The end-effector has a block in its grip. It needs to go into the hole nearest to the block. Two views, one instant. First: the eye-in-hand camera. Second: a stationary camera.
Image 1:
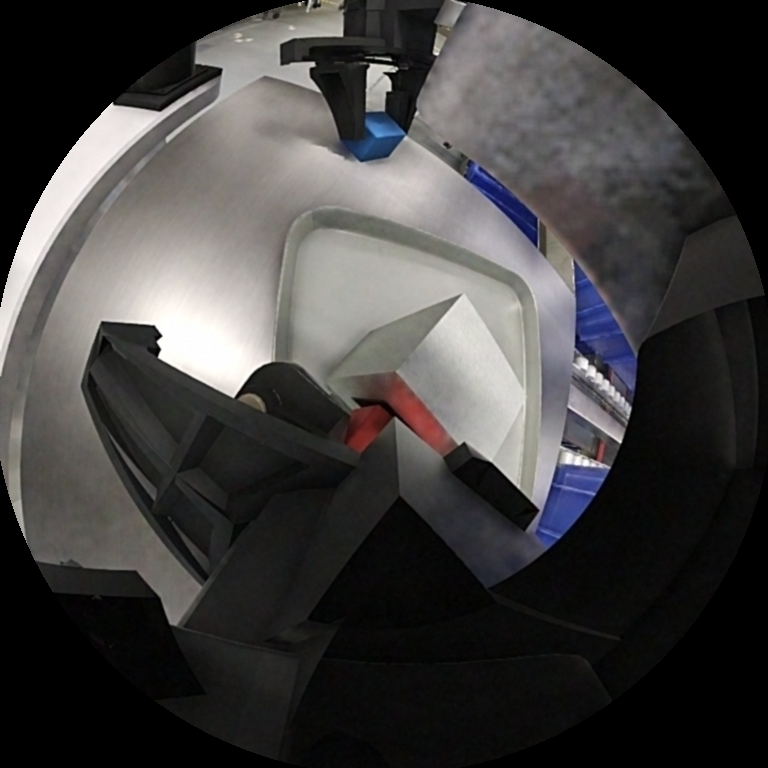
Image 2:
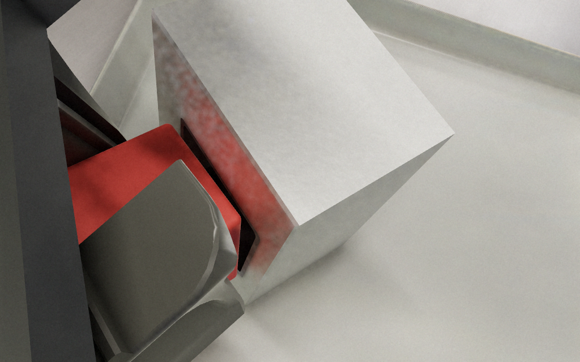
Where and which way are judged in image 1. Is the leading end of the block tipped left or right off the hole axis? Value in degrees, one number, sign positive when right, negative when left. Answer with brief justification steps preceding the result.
Leading end at (391, 429)
10 mm back along its center line: (379, 445)
If it were straight, that would be at (378, 444)
The difference has a component of 0.5 px right
At about 2.05 px/mm, that's 0.5 / 2.05 = 0.2 mm
Its tail end leans asin(0.2 / 10) = 1° that way, so its leading end points left
=> -1

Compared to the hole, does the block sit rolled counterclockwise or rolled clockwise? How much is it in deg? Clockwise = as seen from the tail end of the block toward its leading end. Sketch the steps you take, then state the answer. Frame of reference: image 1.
Across its leading end, its midline runs from (365, 405) to (415, 451)
Matched to the hole, that would run from (367, 405) to (412, 450)
So it's rolled about 9° counterclockwise
=> Counterclockwise, 9°

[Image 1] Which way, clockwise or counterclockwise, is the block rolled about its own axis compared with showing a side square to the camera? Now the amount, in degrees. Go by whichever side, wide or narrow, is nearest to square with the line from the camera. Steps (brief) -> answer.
Across its leading end, its midline runs from (365, 405) to (415, 451)
Square to the camera, that would run from (363, 407) to (420, 451)
So it's rolled about 19° clockwise
=> Clockwise, 19°

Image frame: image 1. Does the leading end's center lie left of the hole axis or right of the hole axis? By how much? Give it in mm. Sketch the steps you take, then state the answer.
Leading end at (391, 429), hole at (391, 425)
Gap along the axis ≈ 2.6 mm
Pushed straight in, it lands at (394, 425)
Its miss has a component of 3.1 px right
Scale that way ≈ 1.97 px/mm
Offset = 3.1 / 1.97 = 1.6 mm
=> Right, 1.6 mm

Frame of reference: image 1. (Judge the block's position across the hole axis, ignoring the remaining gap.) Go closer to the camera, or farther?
Farther.

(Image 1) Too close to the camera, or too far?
Too close.

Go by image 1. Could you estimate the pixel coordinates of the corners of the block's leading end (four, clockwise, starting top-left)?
(354, 407), (378, 403), (435, 454), (400, 448)

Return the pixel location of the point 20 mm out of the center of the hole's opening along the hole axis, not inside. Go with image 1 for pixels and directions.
(366, 455)

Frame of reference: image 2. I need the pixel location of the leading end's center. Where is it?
(206, 202)

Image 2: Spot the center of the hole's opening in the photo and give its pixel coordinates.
(214, 204)

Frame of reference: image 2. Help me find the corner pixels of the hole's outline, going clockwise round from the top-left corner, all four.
(183, 123), (256, 235), (239, 272), (182, 181)

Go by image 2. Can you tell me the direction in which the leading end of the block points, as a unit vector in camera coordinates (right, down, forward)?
[0.80, -0.45, 0.40]

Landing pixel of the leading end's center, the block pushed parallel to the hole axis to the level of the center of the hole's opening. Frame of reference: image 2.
(214, 198)
